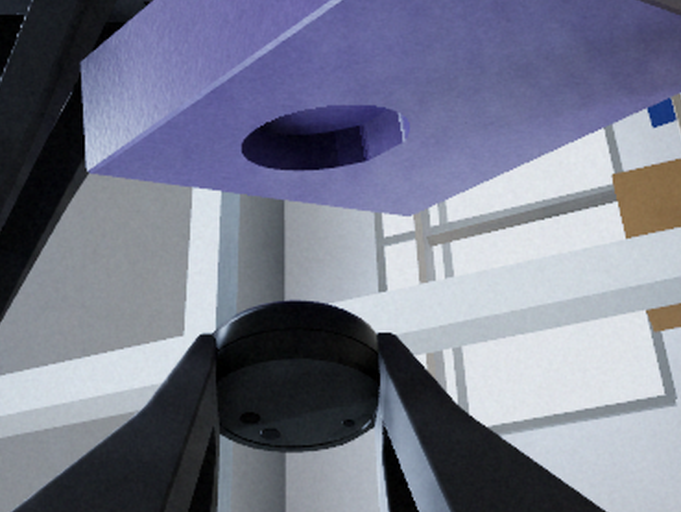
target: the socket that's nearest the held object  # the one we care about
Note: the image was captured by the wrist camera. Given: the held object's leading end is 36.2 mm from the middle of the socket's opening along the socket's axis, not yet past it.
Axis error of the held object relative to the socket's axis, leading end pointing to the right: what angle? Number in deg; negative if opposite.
4
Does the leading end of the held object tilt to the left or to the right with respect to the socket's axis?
right
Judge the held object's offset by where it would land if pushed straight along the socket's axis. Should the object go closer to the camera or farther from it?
Farther
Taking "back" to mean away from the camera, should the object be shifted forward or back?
back
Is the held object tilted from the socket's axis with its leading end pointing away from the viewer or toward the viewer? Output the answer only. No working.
away
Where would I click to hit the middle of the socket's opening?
(326, 140)
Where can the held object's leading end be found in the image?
(293, 338)
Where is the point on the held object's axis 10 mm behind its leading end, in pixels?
(294, 393)
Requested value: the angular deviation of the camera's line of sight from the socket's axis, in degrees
69
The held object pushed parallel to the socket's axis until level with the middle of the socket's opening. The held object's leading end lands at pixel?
(267, 132)
